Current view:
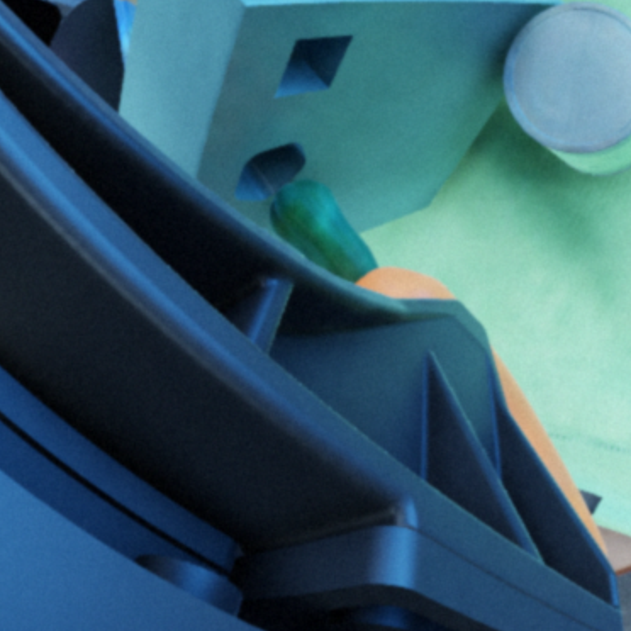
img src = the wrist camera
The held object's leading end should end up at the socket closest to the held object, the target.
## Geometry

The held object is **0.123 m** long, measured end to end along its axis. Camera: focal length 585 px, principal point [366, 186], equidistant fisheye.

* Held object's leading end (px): [285, 191]
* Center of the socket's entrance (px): [270, 172]
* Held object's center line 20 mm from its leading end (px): [334, 251]
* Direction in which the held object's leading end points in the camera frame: [-0.63, -0.72, 0.29]
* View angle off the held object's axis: 68°
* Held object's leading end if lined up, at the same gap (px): [277, 182]
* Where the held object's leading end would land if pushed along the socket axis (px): [279, 182]
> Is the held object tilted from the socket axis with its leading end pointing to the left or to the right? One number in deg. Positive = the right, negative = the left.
-3
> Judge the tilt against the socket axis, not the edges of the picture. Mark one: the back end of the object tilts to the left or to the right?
right
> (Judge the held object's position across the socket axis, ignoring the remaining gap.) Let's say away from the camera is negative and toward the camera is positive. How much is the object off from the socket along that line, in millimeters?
-6.7 mm
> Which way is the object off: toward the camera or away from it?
Away from the camera, 6.7 mm.
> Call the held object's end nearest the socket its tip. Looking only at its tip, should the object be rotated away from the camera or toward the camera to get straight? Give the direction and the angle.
Away from the camera, 6°
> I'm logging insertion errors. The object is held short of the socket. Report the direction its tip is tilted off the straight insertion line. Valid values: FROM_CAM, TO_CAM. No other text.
TO_CAM
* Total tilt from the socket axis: 6°
